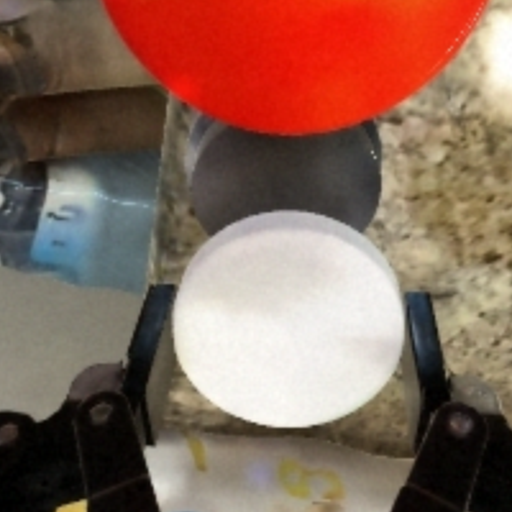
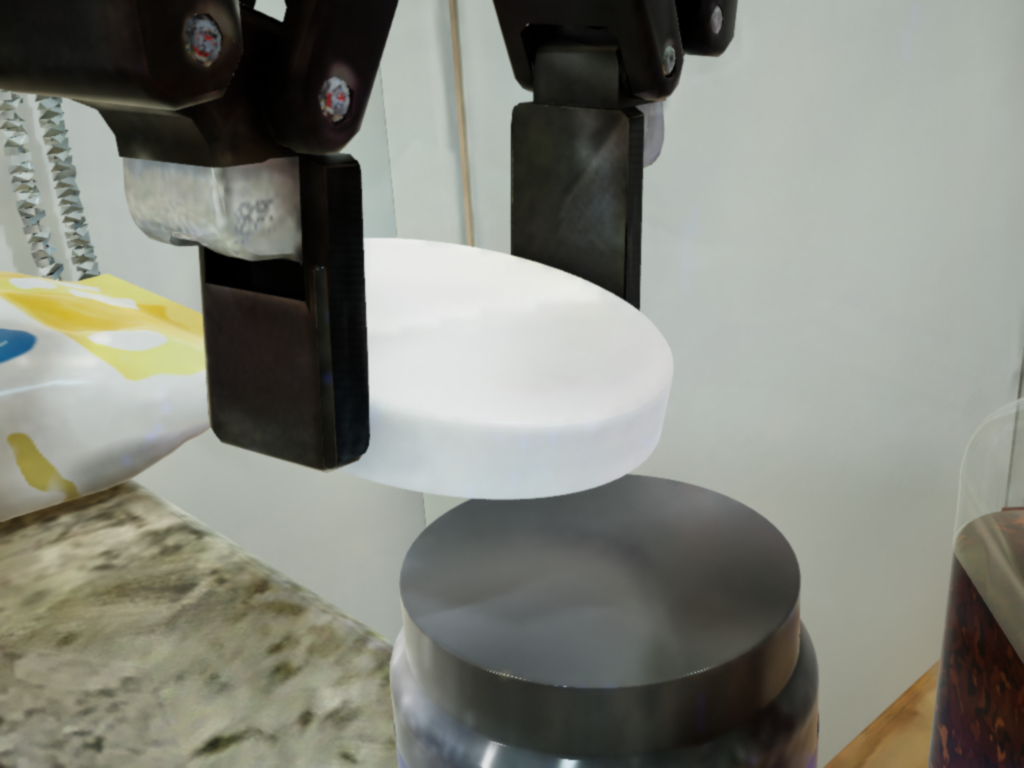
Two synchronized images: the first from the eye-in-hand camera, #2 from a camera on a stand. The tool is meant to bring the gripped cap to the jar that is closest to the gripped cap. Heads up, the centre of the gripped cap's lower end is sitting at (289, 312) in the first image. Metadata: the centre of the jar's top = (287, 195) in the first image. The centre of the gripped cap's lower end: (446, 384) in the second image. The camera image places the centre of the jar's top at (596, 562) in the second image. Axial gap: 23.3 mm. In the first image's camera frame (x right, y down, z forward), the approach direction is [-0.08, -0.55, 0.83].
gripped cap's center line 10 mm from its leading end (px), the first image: (288, 333)
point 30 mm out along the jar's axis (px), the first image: (293, 261)
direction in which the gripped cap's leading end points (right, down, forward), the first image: [0.01, -0.37, 0.93]
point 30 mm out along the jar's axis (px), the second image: (590, 374)
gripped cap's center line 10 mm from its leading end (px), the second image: (455, 323)
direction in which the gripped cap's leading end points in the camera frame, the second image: [-0.17, 0.89, 0.42]
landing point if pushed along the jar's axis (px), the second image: (457, 519)
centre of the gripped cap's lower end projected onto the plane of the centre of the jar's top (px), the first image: (285, 260)
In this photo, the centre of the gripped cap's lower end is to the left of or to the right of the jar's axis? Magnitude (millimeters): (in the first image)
2.5 mm left
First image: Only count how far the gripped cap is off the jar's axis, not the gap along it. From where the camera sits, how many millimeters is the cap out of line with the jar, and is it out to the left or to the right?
2.5 mm, to the left
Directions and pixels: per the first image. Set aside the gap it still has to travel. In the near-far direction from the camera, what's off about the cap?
It's too far from the camera.
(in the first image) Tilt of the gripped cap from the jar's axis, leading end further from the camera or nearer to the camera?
further
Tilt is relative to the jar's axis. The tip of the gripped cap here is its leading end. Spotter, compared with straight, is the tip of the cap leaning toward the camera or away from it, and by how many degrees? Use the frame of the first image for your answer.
Away from the camera, 12.1°
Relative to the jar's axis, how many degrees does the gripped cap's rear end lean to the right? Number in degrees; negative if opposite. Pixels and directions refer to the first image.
-4.8
